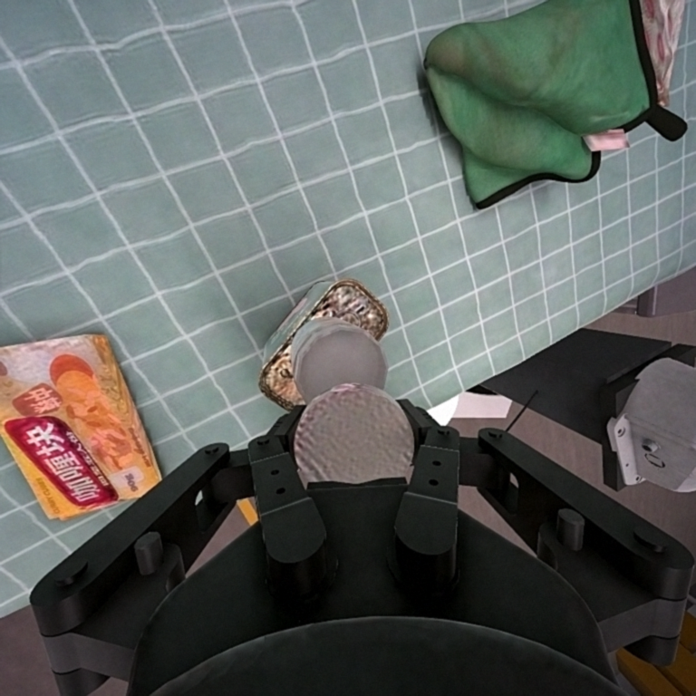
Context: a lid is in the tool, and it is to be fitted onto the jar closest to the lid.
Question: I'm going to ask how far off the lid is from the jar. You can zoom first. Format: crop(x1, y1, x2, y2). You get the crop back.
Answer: crop(220, 340, 480, 600)
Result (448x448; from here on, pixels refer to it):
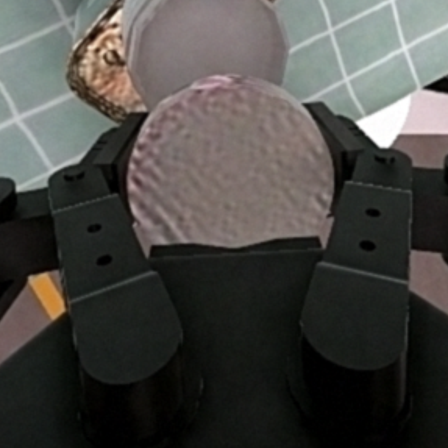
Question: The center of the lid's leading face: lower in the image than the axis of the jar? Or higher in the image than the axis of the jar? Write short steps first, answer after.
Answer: Leading end at [229, 166], jar at [213, 59]
Gap along the axis ≈ 13.1 mm
Pushed straight on, it lands at [217, 143]
Its miss has a component of 84.3 px down in the image
Scale that way ≈ 3.05 px/mm
Offset = 84.3 / 3.05 = 27.6 mm
So: Lower
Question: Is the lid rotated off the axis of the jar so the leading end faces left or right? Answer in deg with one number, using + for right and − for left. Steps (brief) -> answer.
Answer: Leading end at [229, 166]
10 mm back along its center line: [230, 185]
If it were straight, that would be at [240, 186]
The difference has a component of 9.6 px left
At about 3.68 px/mm, that's 9.6 / 3.68 = 2.6 mm
Its back end leans asin(2.6 / 10) = 15° that way, so its leading end points right
So: 15
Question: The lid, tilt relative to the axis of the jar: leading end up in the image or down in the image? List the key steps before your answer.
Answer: Leading end at [229, 166]
10 mm back along its center line: [230, 185]
If it were straight, that would be at [240, 186]
The difference has a component of 2.3 px up in the image
At about 3.33 px/mm, that's 2.3 / 3.33 = 0.7 mm
Its back end leans asin(0.7 / 10) = 4° that way, so its leading end points down in the image
So: Down
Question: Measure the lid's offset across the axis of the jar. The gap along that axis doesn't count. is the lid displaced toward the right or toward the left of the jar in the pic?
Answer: toward the right
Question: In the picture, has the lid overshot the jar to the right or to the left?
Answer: It has overshot to the right.
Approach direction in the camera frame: [-0.27, -0.24, 0.93]
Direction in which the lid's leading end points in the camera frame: [-0.01, -0.18, 0.98]
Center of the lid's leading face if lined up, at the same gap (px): [226, 75]
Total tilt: 16°
